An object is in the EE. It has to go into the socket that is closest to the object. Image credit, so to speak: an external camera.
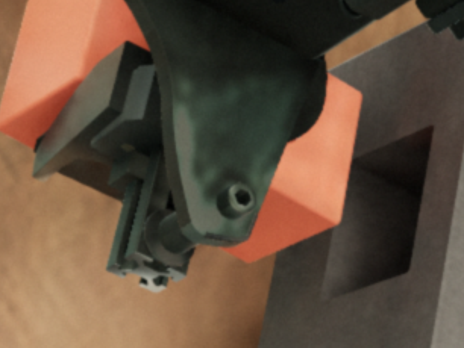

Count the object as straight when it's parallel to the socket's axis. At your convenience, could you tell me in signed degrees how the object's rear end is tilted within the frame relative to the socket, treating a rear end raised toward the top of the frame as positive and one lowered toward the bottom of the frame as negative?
+5°
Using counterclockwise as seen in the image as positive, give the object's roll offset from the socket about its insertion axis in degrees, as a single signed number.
6
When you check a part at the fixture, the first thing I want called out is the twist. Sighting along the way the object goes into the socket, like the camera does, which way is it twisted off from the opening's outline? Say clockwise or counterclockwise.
counterclockwise
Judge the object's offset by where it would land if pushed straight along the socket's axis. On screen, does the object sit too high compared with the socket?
Yes
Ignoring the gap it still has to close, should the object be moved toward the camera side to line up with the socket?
Yes
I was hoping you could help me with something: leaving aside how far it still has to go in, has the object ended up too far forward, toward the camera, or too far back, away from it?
back
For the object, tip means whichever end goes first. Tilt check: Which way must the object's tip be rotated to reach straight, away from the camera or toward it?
The tip must be rotated 2° toward the camera.
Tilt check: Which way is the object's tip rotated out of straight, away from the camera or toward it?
The tip is rotated 2° away from the camera.
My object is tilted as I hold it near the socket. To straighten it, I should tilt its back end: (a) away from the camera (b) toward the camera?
a
